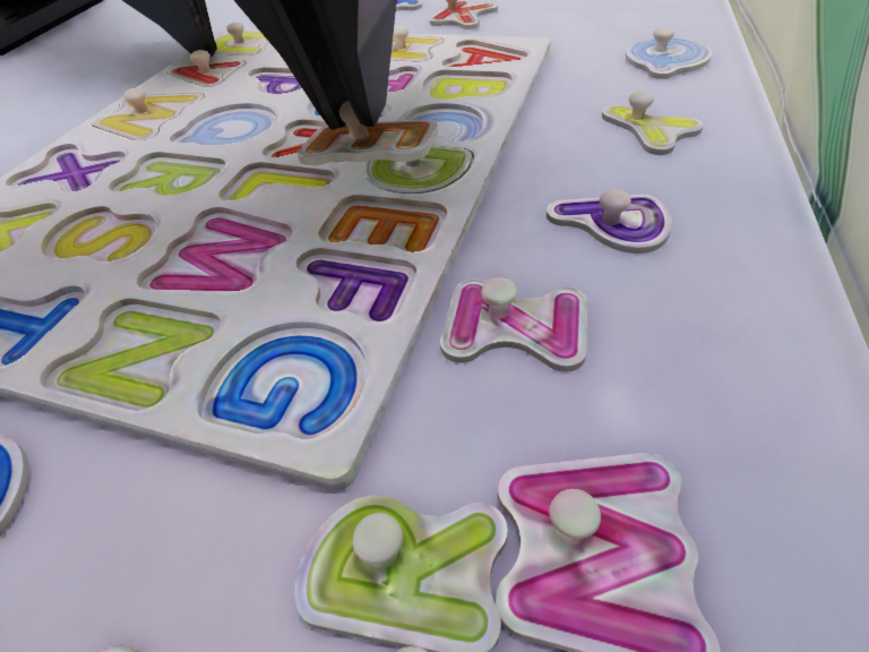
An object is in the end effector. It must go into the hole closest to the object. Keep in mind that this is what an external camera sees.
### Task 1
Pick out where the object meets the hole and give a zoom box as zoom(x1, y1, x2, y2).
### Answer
zoom(220, 10, 470, 260)
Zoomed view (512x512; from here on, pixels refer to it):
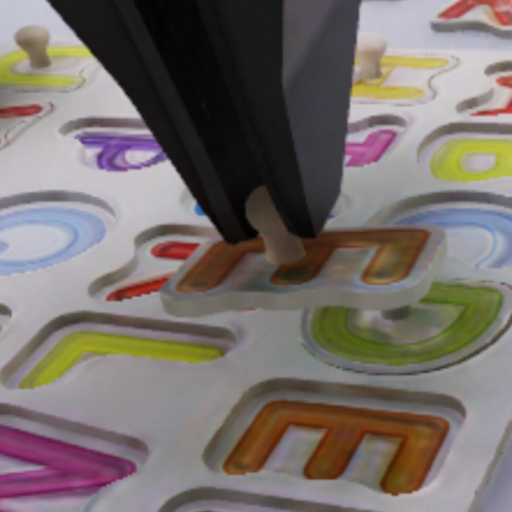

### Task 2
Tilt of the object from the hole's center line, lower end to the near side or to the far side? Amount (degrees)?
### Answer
Near side, 8°

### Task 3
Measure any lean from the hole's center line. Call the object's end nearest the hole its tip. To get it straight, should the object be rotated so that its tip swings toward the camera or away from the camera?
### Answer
Away from the camera

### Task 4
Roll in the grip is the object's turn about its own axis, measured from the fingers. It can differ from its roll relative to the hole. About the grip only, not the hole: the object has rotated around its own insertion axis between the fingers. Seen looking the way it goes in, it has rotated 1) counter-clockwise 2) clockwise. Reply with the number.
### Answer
1

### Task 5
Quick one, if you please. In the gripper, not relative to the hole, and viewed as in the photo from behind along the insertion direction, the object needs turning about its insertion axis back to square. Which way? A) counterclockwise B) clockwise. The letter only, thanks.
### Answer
B

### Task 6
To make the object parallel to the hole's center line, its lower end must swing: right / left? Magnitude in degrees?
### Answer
Left, 1°

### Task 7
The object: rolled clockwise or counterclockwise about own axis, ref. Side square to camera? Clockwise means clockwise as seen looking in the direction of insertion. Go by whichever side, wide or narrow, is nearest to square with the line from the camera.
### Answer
Clockwise

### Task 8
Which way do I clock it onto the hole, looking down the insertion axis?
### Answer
Clockwise

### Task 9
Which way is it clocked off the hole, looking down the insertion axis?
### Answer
Counterclockwise
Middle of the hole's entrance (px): (335, 431)
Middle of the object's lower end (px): (308, 278)
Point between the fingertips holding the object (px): (296, 189)
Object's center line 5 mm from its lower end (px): (303, 248)
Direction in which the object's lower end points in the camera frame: [0.11, 0.78, 0.62]
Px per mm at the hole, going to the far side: 3.1
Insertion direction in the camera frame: [0.08, 0.69, 0.72]
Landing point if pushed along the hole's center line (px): (334, 432)
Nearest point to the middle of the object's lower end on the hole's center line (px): (308, 277)
